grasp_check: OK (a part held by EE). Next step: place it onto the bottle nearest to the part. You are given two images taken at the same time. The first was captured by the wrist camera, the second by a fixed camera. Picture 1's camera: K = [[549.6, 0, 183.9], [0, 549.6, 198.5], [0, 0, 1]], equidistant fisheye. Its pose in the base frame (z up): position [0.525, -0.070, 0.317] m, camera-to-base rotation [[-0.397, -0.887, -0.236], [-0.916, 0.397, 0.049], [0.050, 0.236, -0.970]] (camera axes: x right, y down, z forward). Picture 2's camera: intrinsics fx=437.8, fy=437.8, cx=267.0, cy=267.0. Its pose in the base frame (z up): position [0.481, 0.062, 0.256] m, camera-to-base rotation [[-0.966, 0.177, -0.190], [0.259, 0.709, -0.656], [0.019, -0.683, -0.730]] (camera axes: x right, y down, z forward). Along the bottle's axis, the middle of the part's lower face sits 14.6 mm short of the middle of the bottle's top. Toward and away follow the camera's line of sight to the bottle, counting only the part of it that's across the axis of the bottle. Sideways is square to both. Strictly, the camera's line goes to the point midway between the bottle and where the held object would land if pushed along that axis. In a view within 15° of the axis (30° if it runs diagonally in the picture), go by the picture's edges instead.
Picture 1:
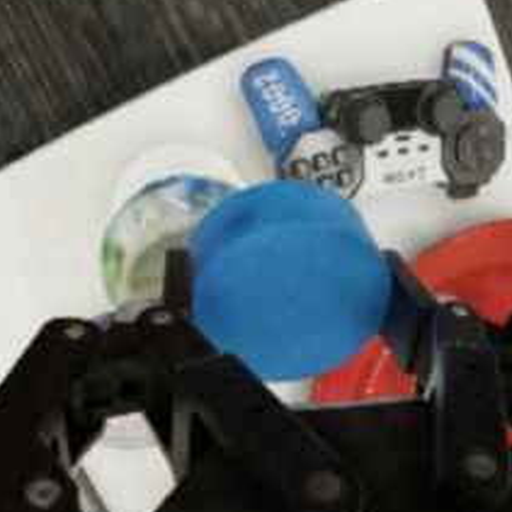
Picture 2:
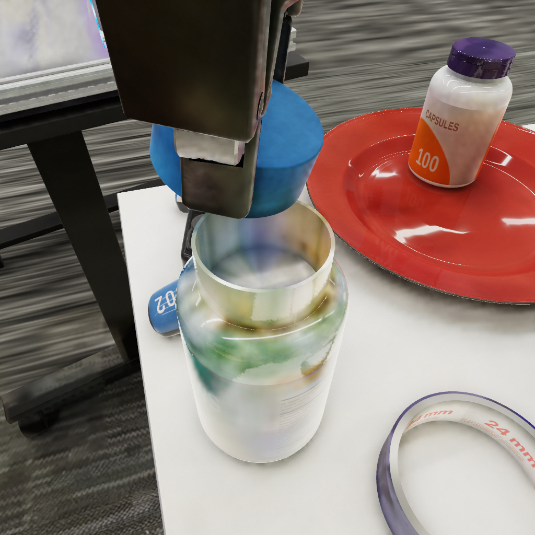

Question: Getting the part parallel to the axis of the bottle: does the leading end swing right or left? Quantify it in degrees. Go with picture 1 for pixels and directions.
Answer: left, 7.0 degrees

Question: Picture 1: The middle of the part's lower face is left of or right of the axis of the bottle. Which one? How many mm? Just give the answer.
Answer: right, 28.9 mm

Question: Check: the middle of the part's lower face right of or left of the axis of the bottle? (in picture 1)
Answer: right

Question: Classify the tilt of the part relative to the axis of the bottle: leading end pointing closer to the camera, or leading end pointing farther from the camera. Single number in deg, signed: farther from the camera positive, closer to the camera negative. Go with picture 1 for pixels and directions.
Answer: -14.5

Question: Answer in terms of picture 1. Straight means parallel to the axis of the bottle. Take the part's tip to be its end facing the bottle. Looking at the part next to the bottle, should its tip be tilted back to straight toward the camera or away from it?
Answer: Its tip should be tilted back away from the camera.

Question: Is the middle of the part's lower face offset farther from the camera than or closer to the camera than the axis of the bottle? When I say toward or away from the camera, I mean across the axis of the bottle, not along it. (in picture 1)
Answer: closer

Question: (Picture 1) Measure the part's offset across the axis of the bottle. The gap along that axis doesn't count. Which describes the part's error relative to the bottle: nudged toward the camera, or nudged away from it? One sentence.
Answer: It's nudged toward the camera.

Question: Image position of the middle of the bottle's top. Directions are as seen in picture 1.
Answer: (195, 298)

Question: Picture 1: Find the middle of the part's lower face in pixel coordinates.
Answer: (278, 265)

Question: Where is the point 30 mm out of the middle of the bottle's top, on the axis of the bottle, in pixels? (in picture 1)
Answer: (202, 340)

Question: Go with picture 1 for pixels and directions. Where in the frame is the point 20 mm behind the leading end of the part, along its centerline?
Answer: (290, 307)

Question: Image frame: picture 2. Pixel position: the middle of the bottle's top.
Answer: (263, 237)

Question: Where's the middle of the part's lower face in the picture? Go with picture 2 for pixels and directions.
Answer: (230, 161)

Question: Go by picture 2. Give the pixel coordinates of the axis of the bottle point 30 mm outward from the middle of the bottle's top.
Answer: (264, 167)

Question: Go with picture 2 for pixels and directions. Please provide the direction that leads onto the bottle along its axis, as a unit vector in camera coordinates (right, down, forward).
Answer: [-0.02, 0.68, 0.73]

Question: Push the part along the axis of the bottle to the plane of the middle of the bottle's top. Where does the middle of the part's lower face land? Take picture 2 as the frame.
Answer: (231, 192)

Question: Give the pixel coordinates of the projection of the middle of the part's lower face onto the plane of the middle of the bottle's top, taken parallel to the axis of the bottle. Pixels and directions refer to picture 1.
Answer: (269, 250)
